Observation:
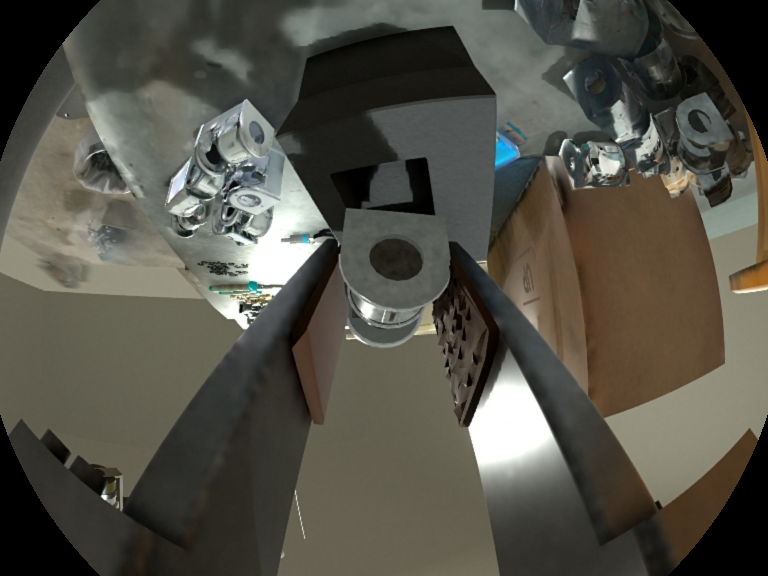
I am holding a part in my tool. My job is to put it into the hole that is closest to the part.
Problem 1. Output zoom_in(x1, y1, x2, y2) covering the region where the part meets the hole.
zoom_in(160, 60, 490, 390)
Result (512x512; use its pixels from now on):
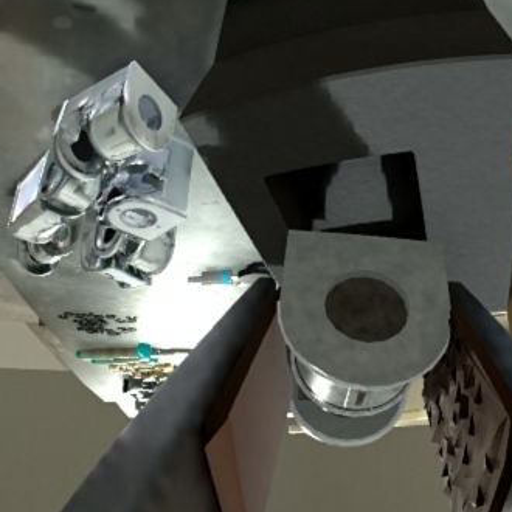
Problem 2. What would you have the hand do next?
Twist the part 19 deg anticlockwise, as seen from its rear end. Then guide it straight in.
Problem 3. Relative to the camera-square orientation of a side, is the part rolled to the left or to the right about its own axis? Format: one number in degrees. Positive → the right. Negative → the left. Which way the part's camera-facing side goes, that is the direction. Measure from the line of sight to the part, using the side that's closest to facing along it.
6
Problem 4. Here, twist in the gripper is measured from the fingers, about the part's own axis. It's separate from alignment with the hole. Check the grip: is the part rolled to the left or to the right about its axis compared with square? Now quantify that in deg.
5 deg right
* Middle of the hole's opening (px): [356, 227]
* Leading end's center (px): [355, 292]
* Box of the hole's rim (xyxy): [262, 150, 431, 284]
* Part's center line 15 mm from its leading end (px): [354, 355]
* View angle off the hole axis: 45 deg
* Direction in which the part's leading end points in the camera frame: [0.02, -0.89, 0.45]
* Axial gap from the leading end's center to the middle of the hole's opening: 19.5 mm
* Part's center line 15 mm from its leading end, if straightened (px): [353, 354]
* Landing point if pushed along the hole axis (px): [357, 228]
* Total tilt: 2 deg
